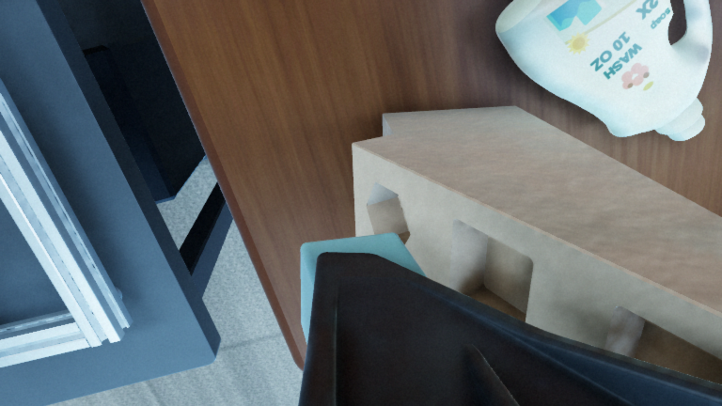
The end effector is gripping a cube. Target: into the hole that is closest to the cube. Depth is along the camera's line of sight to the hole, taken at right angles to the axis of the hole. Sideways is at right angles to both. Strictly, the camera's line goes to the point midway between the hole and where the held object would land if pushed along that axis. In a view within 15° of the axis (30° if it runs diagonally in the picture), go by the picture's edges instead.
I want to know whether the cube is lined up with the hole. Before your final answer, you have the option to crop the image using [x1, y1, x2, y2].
[280, 6, 680, 406]
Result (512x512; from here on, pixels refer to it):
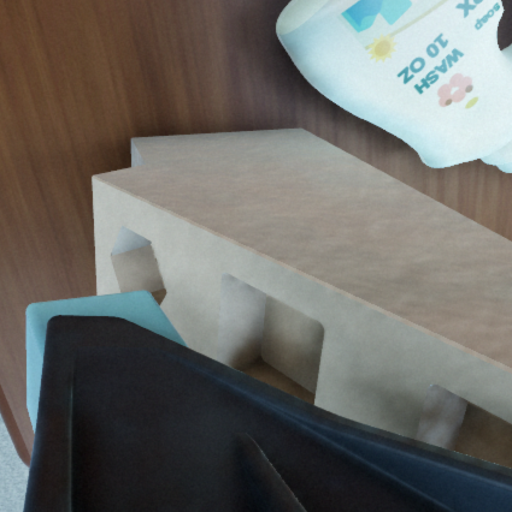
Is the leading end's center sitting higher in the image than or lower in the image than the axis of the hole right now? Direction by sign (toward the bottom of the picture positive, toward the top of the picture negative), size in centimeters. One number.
-0.3
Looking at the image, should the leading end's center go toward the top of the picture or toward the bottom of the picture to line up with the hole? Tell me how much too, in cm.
Down, 0.3 cm
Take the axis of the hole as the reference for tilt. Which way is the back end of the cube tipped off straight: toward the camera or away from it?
The back end is tipped away from the camera.
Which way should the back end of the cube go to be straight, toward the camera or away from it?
Toward the camera, by 7°.
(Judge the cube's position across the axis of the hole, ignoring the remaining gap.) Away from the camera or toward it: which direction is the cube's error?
Toward the camera.
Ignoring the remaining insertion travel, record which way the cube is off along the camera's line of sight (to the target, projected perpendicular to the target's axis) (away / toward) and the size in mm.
Toward, 3 mm
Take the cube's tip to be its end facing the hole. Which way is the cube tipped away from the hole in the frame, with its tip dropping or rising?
dropping
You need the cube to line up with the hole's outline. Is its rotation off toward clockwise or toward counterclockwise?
It's off toward clockwise.
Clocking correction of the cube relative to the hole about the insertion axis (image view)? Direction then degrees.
CCW 5 deg
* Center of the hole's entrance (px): (263, 355)
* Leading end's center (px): (166, 376)
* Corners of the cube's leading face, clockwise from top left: (149, 286), (204, 362), (185, 474), (138, 387)
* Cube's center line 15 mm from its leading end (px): (85, 390)
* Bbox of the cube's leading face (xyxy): [138, 286, 204, 474]
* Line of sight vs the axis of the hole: 52°
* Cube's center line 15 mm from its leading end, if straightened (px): (93, 407)
